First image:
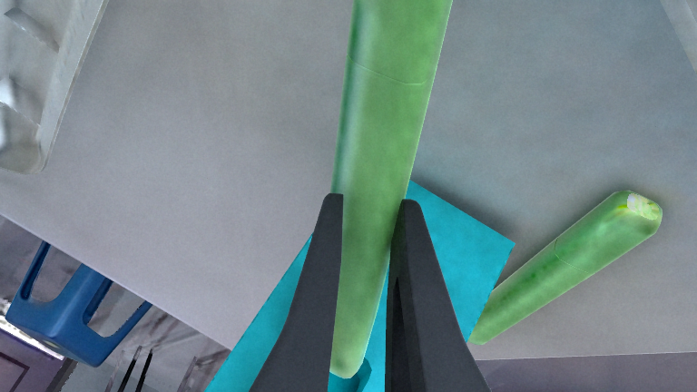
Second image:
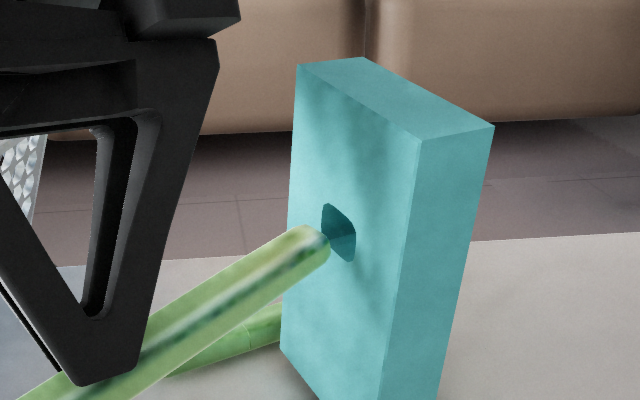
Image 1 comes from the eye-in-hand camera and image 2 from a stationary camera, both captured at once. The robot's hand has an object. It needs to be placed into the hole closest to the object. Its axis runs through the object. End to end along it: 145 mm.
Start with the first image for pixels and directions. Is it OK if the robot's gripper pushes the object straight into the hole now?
Not yet. Tilt the object's rear end 4 degrees to the right and 16 degrees toward the bottom of the picture, pivoting on its leading end. Then slide it straight in.
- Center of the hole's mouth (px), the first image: [338, 368]
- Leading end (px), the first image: [337, 362]
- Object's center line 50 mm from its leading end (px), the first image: [355, 260]
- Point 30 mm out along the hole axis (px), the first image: [357, 345]
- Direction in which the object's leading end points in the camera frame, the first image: [-0.10, 0.67, 0.74]
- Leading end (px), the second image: [318, 238]
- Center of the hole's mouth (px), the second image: [337, 232]
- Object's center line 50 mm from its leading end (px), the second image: [178, 331]
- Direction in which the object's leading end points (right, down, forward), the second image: [0.73, -0.45, 0.52]
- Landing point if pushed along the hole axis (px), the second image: [340, 232]
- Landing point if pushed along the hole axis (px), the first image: [333, 367]
